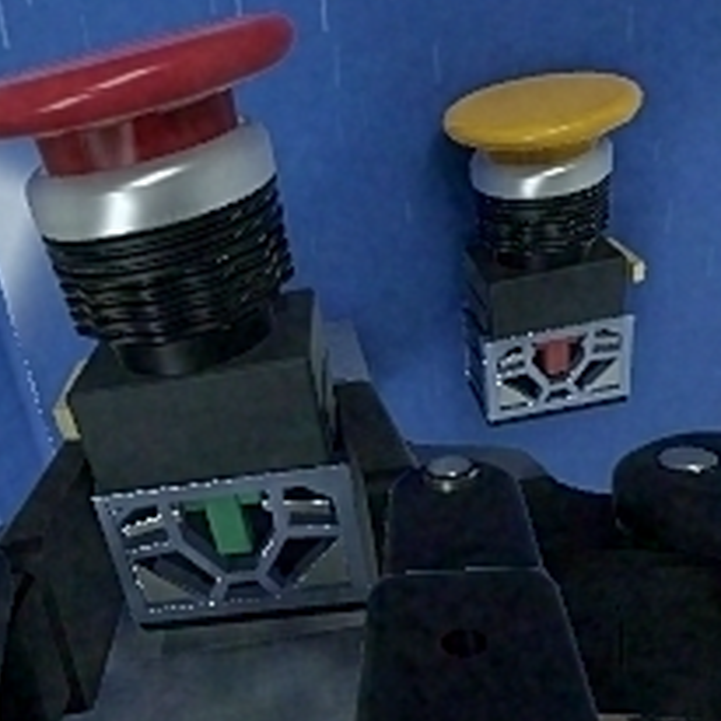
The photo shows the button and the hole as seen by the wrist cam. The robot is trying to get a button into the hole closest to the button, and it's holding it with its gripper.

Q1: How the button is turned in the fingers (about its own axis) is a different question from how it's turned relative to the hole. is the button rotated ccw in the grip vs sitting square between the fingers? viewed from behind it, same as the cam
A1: no
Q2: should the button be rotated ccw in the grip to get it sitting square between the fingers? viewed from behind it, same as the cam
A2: yes
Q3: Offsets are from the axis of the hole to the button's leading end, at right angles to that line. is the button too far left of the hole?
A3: no
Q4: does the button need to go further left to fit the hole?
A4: yes
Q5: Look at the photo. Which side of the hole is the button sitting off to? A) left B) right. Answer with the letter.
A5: B
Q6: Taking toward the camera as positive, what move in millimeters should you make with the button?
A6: 1.7 mm
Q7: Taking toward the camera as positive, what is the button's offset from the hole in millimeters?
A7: -1.7 mm
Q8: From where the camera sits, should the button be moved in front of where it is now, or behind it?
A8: in front
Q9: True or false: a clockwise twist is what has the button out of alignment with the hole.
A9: True
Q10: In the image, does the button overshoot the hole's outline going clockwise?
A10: Yes.
